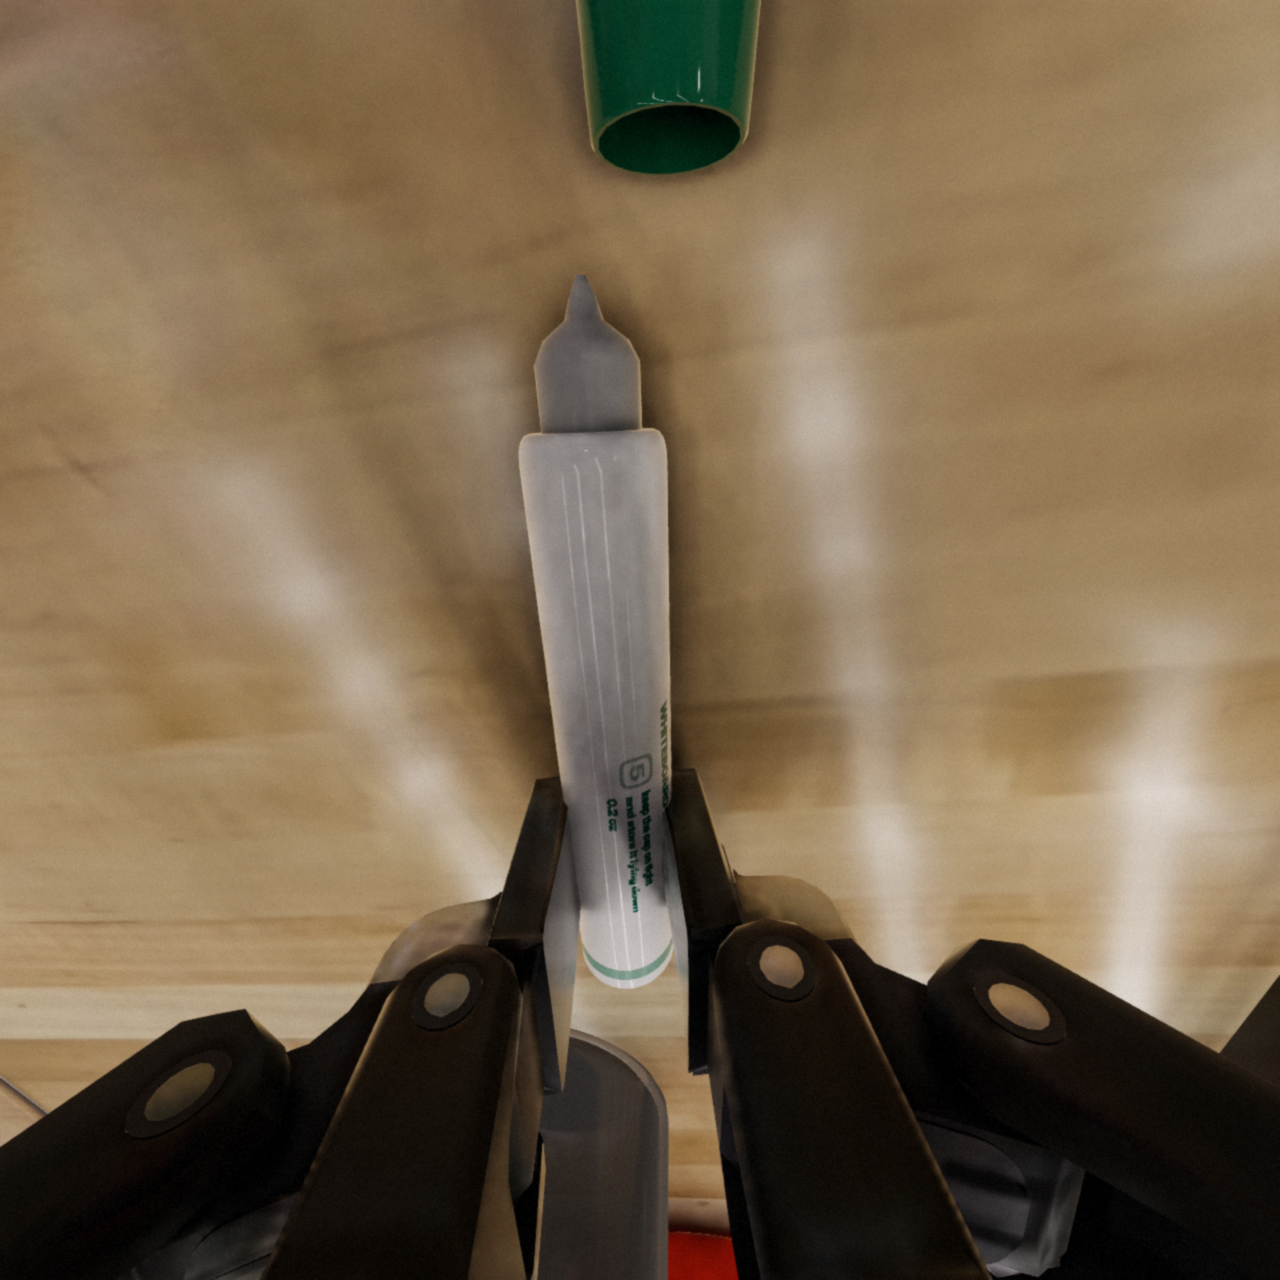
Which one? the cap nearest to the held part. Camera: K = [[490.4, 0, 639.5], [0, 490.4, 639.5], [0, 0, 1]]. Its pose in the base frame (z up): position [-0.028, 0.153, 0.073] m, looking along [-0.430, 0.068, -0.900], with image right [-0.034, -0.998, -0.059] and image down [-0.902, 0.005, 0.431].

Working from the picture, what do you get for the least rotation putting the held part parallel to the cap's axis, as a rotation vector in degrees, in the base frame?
[0, -1, 0]
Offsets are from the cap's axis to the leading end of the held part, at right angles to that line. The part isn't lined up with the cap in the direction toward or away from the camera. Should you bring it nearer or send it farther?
Farther
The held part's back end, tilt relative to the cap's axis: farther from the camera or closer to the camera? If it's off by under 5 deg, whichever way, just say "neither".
neither
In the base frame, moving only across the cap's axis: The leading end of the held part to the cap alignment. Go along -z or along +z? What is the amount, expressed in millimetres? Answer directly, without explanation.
-z, 1.4 mm
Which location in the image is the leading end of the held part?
(580, 276)
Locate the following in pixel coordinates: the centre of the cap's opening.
(668, 143)
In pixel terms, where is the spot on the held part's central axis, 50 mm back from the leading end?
(610, 689)
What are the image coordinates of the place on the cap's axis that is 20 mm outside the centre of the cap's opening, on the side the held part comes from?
(670, 377)
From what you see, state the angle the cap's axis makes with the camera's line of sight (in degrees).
70.5 deg
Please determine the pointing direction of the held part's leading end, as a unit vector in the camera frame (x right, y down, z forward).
[-0.04, -0.91, -0.41]
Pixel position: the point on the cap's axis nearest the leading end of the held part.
(669, 274)
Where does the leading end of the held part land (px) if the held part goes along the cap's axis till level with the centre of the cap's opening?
(571, 144)
